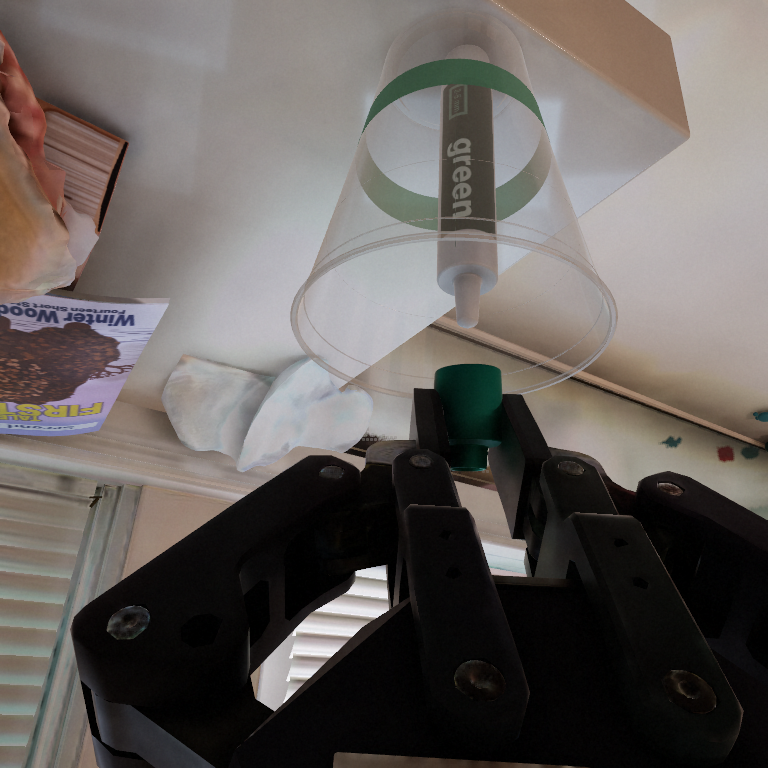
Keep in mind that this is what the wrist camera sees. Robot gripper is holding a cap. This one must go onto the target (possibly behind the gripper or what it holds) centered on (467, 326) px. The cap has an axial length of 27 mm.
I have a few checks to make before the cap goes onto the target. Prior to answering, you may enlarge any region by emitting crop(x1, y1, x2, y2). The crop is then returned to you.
crop(390, 300, 600, 510)
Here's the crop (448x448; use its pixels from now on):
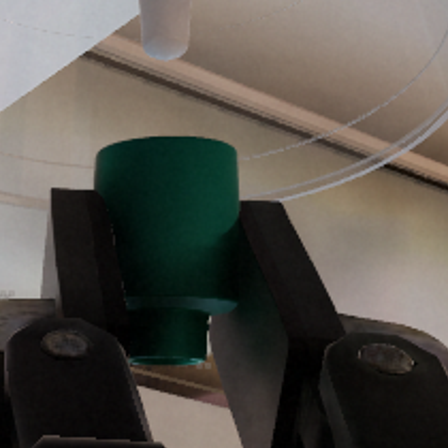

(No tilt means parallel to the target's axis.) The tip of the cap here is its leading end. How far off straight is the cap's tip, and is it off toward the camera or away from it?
11.1°, toward the camera

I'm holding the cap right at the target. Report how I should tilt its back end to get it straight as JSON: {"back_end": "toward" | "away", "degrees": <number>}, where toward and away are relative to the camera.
{"back_end": "toward", "degrees": 11.1}

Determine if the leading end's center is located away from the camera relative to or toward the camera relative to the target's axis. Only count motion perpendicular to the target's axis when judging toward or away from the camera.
Away

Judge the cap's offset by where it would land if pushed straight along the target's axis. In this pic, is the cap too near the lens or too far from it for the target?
Too far

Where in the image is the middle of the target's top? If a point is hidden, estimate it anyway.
(165, 57)

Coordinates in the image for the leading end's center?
(165, 151)

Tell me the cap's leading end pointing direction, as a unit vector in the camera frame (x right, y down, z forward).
[0.04, -0.97, 0.24]

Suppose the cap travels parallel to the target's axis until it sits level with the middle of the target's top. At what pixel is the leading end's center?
(165, 64)

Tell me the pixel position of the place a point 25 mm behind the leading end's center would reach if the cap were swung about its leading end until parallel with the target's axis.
(165, 335)
